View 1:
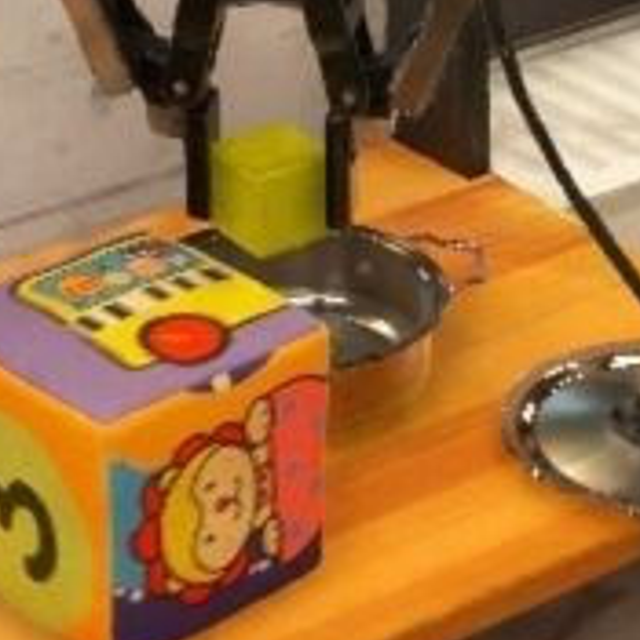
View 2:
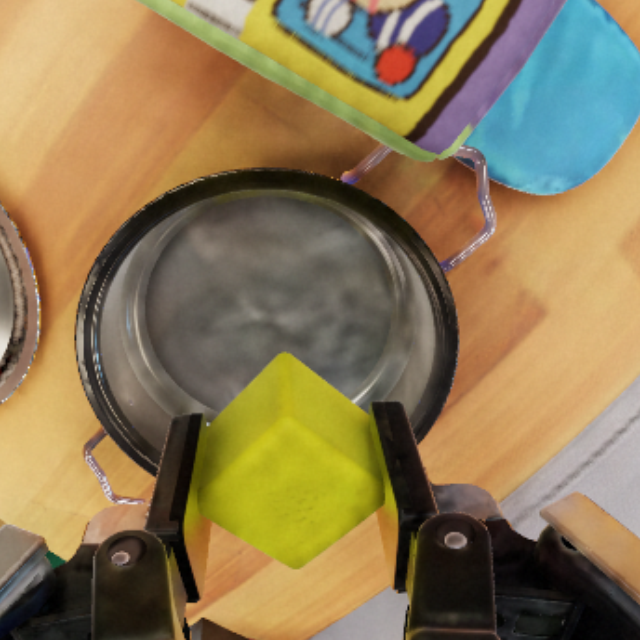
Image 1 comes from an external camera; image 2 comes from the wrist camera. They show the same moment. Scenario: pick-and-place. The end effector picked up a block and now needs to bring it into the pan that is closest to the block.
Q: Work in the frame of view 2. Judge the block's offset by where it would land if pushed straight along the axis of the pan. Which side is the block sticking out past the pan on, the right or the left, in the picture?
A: right
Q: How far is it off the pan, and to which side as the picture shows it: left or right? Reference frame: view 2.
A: 6 mm to the right
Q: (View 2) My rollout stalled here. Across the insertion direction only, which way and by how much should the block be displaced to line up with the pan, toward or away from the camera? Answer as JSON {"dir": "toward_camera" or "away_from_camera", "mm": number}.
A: {"dir": "toward_camera", "mm": 6}
